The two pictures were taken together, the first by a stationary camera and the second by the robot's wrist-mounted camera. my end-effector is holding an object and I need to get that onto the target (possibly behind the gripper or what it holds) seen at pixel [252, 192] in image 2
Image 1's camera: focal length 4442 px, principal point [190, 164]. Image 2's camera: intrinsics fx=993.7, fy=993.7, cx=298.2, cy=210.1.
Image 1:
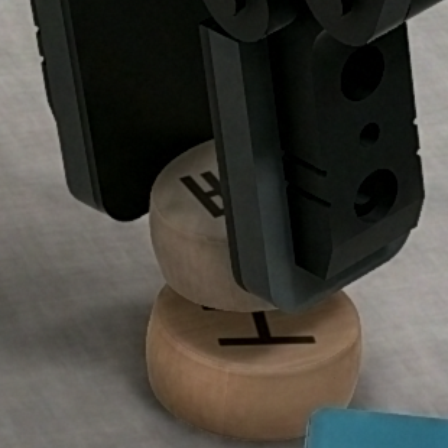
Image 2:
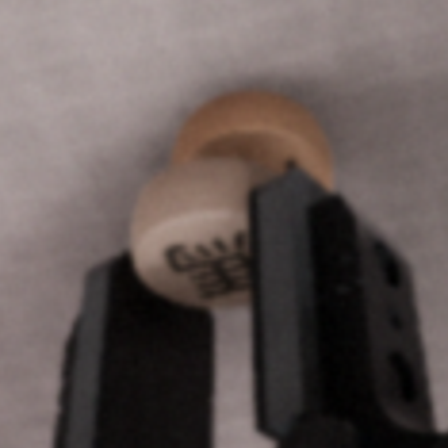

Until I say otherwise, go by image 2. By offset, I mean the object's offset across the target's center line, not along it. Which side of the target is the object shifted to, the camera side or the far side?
The camera side, 1 mm.
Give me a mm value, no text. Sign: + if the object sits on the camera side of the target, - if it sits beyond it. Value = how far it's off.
1
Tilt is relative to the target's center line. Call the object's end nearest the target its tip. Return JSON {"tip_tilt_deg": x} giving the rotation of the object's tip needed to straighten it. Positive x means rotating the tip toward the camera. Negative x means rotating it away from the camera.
{"tip_tilt_deg": -11}
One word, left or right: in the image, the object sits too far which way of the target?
left
